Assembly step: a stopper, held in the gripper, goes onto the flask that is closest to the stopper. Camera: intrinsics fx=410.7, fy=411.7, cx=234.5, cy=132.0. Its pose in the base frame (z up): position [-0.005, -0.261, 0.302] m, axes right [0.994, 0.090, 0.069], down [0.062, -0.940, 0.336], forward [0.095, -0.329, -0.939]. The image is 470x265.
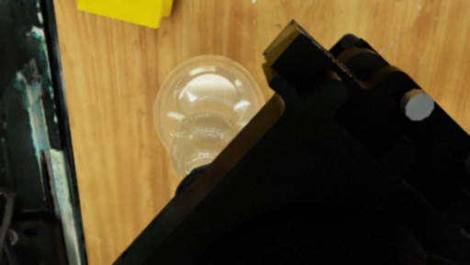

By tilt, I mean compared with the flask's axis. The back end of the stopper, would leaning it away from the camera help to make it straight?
No
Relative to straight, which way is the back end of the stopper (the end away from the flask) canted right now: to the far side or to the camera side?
Far side
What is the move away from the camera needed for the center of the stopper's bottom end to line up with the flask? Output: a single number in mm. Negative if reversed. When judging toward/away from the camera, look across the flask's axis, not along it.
0.7
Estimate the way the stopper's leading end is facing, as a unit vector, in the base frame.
[0.00, 0.11, -0.99]
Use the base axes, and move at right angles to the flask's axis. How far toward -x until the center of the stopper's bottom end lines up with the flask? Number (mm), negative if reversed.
-2.9
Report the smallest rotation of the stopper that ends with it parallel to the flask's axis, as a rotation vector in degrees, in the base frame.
[-7, 0, 0]
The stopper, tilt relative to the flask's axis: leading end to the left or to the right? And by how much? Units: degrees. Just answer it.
Right, 1°
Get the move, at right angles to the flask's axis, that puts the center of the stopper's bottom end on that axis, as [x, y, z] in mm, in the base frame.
[2.9, -0.4, 0.0]
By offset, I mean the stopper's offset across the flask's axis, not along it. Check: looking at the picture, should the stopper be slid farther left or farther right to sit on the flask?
Farther right
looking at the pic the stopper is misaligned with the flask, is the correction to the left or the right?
to the right
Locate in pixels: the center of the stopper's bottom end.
(206, 144)
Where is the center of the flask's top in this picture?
(211, 132)
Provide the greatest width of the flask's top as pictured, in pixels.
50 px
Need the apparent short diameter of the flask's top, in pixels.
46 px
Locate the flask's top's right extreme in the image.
(236, 131)
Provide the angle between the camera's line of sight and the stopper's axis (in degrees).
28°
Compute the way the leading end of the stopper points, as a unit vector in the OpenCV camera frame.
[-0.06, -0.44, 0.90]
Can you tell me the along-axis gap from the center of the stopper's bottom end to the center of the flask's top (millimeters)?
20.9 mm
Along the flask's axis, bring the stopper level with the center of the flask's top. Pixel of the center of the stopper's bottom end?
(206, 131)
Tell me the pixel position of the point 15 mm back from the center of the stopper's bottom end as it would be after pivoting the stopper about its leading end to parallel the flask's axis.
(207, 154)
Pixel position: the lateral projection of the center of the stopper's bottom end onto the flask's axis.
(212, 145)
